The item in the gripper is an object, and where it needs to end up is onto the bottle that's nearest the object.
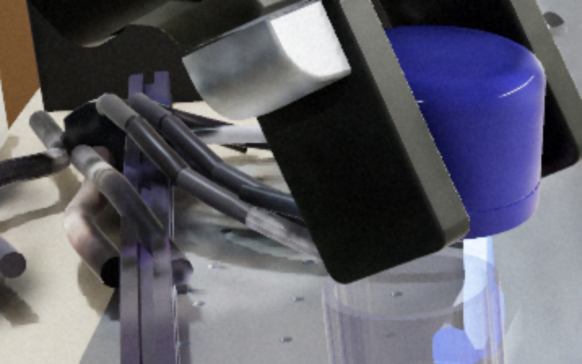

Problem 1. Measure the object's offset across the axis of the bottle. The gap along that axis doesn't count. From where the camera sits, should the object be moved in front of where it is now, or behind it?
in front
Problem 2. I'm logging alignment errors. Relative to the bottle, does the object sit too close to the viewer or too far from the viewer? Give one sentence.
It sits too far from the viewer.
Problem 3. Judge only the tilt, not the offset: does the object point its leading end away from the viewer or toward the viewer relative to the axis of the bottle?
Away
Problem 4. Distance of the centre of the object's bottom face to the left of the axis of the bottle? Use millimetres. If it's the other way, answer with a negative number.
-4.0
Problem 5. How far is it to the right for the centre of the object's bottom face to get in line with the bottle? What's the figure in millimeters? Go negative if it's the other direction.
-4.0
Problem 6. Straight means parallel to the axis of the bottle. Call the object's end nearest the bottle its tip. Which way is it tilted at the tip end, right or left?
left
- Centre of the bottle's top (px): [410, 283]
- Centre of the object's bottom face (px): [430, 197]
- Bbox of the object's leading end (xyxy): [323, 157, 538, 242]
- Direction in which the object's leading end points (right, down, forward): [-0.03, 0.91, 0.42]
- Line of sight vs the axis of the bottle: 67°
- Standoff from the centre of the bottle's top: 7.7 mm
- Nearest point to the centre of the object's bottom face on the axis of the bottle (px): [405, 232]
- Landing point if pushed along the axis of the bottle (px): [434, 247]
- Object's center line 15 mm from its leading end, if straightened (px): [421, 99]
